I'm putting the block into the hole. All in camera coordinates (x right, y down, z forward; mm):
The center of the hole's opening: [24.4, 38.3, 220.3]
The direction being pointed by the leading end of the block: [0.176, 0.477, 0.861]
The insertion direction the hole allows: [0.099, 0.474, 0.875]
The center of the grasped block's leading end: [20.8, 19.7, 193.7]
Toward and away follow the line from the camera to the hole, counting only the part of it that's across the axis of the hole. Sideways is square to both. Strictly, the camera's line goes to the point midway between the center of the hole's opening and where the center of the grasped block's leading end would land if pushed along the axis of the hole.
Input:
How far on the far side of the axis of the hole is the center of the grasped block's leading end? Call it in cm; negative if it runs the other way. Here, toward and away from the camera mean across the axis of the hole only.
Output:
0.36
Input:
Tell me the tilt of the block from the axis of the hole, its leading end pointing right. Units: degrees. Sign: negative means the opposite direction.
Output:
4.5
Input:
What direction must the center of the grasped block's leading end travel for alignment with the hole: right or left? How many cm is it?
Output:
0.06 cm right
